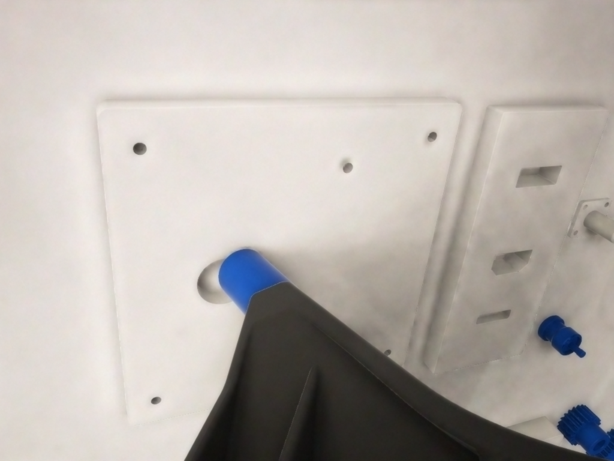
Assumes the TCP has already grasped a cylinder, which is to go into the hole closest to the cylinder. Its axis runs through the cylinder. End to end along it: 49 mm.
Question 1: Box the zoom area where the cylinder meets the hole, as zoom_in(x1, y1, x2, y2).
zoom_in(160, 190, 300, 330)
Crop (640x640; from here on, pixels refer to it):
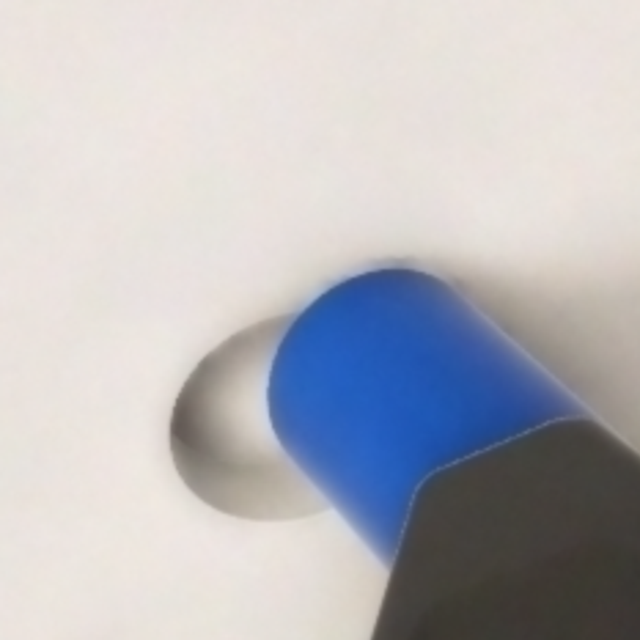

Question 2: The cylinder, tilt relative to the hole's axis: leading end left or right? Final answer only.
left

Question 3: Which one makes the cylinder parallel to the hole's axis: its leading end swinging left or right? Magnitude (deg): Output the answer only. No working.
right, 10°

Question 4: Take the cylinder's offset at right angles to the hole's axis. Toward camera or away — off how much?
2 mm toward the camera.

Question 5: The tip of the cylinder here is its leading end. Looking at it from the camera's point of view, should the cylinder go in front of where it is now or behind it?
behind

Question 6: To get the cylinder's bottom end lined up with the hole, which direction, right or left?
left

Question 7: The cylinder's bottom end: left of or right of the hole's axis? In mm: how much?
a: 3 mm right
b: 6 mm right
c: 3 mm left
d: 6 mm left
b

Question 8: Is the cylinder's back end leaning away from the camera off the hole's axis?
no

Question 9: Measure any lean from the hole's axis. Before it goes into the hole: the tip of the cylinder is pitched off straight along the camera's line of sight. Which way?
Away from the lens
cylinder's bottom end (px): (375, 374)
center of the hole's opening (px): (294, 420)
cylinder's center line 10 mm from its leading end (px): (435, 435)
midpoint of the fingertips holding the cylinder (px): (601, 519)
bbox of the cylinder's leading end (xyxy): [264, 266, 481, 480]
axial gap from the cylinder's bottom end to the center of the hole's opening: 2 mm
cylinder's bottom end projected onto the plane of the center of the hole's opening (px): (366, 355)
